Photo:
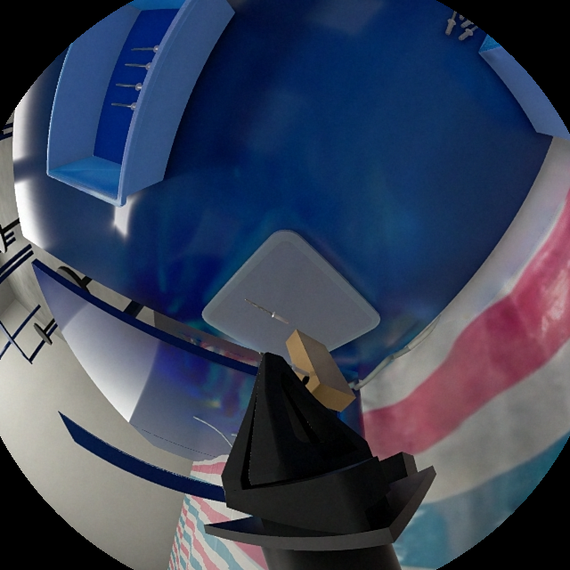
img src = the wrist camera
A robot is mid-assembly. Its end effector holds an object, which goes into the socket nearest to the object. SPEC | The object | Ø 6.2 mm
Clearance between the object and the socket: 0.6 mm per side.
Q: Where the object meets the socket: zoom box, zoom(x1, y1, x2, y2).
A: zoom(250, 320, 350, 420)
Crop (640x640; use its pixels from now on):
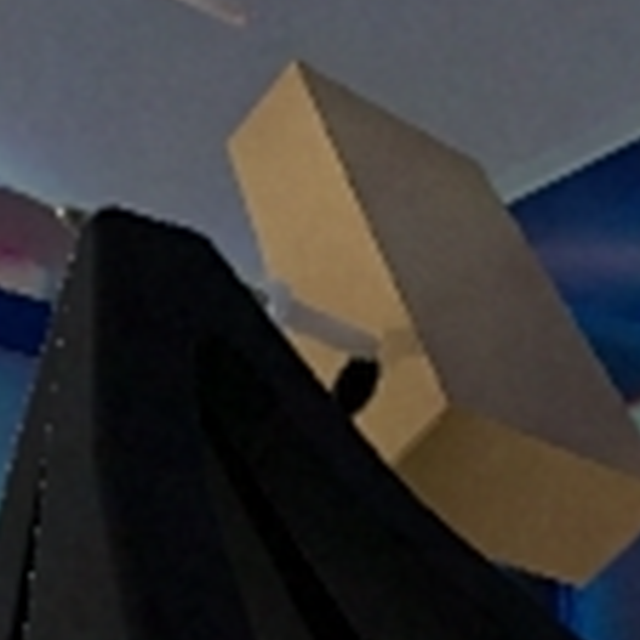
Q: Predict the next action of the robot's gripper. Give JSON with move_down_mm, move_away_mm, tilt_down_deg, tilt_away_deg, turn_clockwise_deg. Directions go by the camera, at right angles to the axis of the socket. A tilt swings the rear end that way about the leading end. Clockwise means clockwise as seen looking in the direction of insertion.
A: {"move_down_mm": 4.5, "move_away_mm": 3.4, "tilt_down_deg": -1, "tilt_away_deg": 13, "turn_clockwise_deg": 0}
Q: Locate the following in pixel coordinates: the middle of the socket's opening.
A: (355, 383)
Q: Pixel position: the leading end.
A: (374, 349)
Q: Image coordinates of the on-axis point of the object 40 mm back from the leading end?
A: (110, 233)
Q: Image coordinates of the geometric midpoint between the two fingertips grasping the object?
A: (135, 243)
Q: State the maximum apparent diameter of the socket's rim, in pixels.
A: 61 px
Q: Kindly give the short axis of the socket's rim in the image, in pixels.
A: 35 px
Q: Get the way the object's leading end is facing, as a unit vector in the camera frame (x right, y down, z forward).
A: [0.69, 0.52, 0.50]
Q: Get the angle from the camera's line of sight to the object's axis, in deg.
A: 43°
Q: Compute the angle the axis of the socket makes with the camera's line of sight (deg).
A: 56°
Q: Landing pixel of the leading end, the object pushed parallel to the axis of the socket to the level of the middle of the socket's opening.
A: (387, 355)
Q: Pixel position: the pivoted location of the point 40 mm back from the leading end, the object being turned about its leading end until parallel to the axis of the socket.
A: (76, 207)
